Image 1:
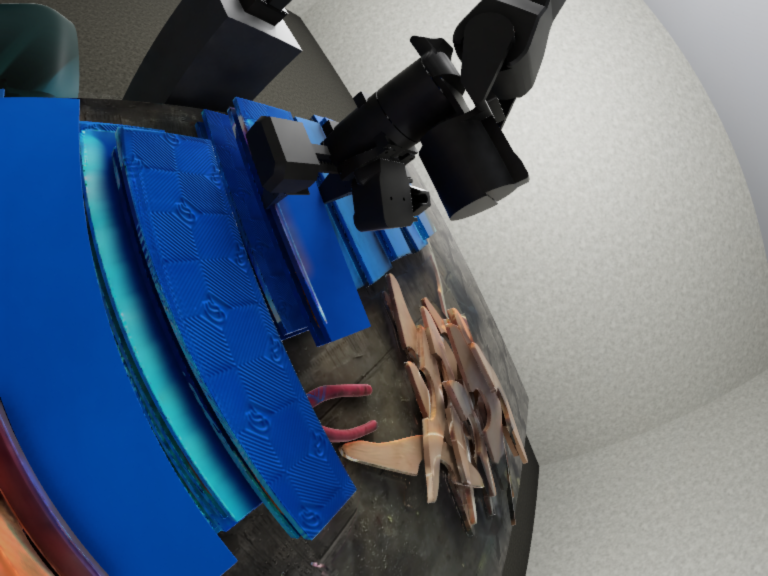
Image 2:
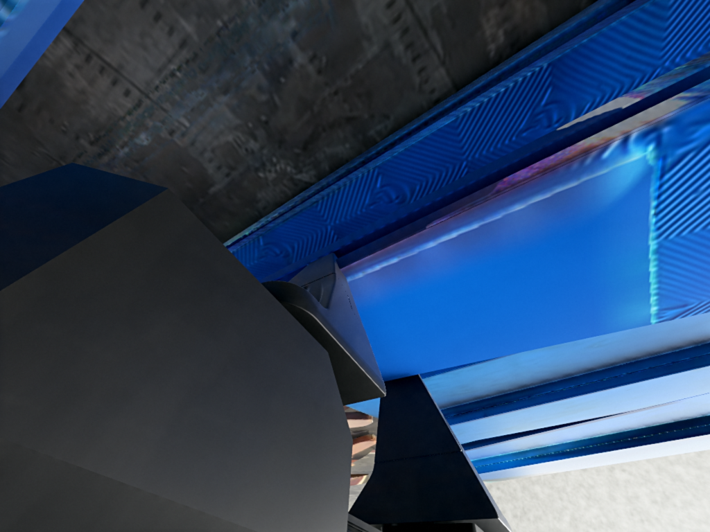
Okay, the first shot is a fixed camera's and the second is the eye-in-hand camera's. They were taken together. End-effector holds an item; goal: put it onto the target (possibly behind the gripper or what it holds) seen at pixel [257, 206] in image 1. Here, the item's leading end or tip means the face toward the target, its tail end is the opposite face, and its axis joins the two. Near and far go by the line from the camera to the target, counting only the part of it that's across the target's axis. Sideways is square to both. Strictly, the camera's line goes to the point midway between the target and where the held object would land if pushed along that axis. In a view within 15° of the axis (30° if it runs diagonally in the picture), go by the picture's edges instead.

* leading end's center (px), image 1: [284, 214]
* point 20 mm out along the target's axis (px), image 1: [267, 196]
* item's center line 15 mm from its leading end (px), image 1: [292, 207]
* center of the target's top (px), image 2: [376, 234]
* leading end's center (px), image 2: [342, 298]
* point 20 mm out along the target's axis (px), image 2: [380, 260]
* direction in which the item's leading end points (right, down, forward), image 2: [0.07, -0.61, 0.79]
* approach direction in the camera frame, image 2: [-0.03, -0.67, 0.74]
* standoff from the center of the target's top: 25 mm
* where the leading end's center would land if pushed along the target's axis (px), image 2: [342, 265]
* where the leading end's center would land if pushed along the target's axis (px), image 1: [270, 226]
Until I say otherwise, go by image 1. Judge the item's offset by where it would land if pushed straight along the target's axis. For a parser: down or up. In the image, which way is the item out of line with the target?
down
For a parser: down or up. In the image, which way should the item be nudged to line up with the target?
up
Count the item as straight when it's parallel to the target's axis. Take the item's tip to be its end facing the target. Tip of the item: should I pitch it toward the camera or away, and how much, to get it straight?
Toward, 7°
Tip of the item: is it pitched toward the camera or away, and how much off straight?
Away, 7°
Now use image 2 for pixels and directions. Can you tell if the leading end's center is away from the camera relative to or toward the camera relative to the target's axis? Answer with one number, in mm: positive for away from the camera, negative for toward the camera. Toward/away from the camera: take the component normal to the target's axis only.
20
